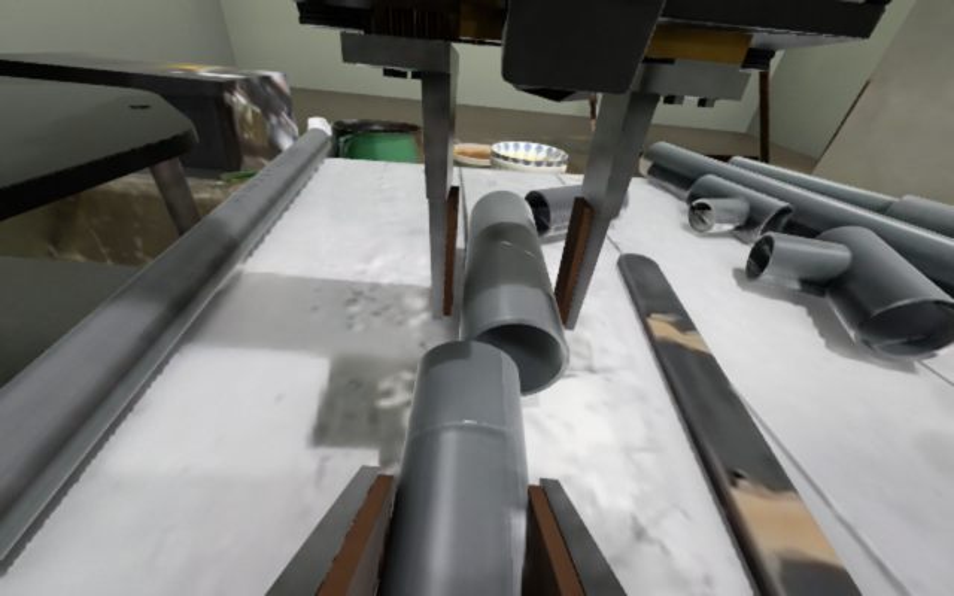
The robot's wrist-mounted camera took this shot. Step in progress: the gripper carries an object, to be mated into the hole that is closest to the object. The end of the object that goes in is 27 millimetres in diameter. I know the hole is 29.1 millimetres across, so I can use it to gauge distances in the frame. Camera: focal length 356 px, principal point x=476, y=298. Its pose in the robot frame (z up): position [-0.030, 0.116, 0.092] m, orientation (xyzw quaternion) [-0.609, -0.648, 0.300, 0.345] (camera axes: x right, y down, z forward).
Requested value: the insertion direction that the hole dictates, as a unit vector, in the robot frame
[-1.00, 0.00, 0.02]
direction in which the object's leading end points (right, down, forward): [0.04, -0.64, 0.77]
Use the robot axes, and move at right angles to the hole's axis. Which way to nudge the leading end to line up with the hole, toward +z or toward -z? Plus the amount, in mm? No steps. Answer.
-z, 3 mm
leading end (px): x=467, y=375
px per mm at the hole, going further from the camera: 2.4
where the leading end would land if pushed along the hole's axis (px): x=469, y=348
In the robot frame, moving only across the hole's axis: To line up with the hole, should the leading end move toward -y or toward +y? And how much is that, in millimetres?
+y, 13 mm
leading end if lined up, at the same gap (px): x=514, y=387
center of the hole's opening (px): x=512, y=360
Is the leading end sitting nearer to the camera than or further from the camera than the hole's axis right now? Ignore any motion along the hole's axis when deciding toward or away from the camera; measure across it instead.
nearer
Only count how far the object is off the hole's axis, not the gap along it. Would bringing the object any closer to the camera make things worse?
Yes
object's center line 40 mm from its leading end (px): x=454, y=554
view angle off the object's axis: 52°
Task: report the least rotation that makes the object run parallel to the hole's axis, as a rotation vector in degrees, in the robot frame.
[0, -3, 1]
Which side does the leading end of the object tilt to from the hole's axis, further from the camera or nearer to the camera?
nearer
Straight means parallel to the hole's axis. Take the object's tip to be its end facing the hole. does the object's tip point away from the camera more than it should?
no
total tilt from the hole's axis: 3°
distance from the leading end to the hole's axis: 14 mm
